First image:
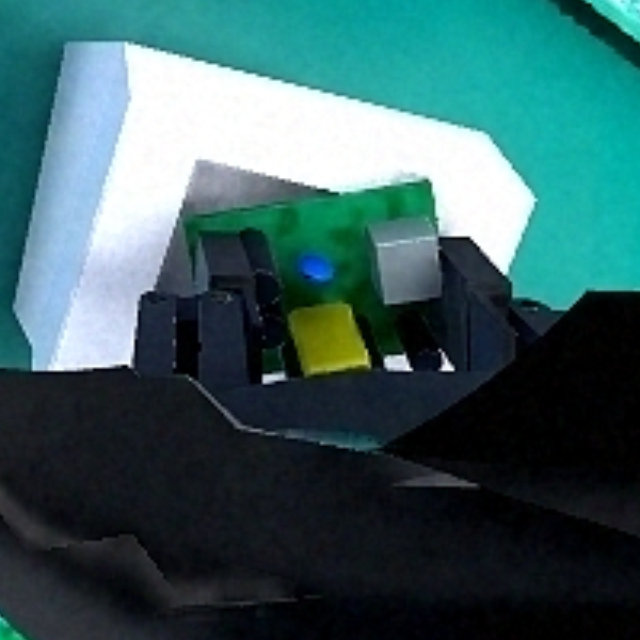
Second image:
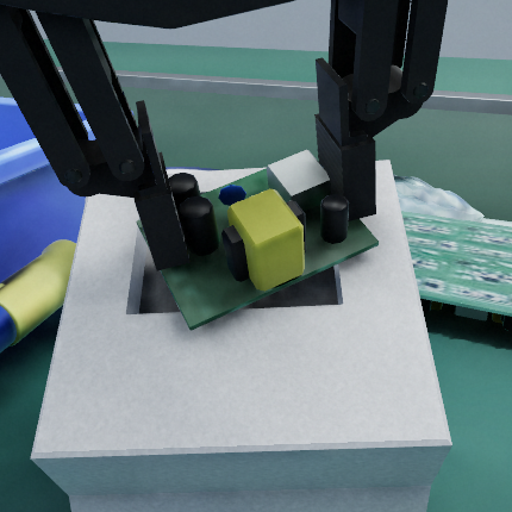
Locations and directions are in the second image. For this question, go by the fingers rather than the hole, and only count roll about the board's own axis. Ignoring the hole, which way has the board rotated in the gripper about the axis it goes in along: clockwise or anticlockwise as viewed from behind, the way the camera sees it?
anticlockwise
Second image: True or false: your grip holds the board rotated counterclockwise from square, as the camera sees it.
True
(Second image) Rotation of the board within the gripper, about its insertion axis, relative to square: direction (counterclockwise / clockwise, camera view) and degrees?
counterclockwise, 11.4°
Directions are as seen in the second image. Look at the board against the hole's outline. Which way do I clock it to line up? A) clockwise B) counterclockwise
A
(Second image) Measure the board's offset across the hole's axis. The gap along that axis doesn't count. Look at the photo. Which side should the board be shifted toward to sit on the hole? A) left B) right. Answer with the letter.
A
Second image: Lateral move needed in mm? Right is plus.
-5 mm
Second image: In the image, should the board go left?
Yes
